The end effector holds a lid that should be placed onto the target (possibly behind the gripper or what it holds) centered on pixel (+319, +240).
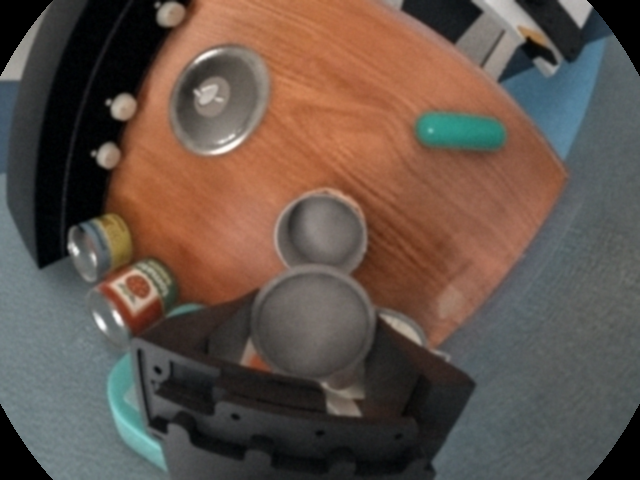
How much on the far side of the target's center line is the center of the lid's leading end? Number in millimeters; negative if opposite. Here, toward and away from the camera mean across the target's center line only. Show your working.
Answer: Leading end at (312, 324), target at (319, 240)
Gap along the axis ≈ 45.5 mm
Pushed straight on, it lands at (322, 286)
Its miss has a component of 42.3 px to the far side
Scale that way ≈ 1.34 px/mm
Offset = 42.3 / 1.34 = 31.6 mm
So: 31.6
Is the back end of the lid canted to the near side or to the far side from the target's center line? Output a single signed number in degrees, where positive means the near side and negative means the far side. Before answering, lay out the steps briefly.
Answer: Leading end at (312, 324)
10 mm back along its center line: (313, 330)
If it were straight, that would be at (309, 335)
The difference has a component of 5.3 px to the near side
At about 1.47 px/mm, that's 5.3 / 1.47 = 3.6 mm
Its back end leans asin(3.6 / 10) = 21° that way, so its leading end points to the far side
So: 21
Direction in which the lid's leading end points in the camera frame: [-0.05, 0.02, 1.00]
